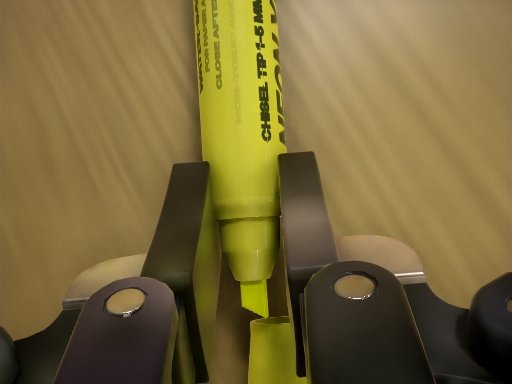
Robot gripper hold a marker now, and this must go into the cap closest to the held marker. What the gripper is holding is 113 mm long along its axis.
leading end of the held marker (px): [260, 317]
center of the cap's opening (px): [284, 319]
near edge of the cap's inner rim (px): [285, 323]
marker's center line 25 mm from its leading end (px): [251, 191]
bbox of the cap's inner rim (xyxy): [254, 316, 315, 323]
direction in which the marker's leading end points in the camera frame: [0.07, 0.99, -0.08]
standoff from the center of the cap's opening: 1.7 mm
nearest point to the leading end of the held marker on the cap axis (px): [284, 311]
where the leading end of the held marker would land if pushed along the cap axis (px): [260, 326]
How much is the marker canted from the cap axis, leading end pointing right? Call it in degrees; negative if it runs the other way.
1
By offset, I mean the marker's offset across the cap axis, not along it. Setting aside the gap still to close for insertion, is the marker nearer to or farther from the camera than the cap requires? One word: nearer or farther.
nearer
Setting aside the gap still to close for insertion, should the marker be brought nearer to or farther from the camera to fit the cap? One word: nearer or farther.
farther
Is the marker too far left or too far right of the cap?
left
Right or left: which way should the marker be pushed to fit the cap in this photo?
It should be pushed to the right.
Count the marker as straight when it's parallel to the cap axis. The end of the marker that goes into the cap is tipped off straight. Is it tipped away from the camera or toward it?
away
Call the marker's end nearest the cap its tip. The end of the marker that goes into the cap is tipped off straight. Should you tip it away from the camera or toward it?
toward
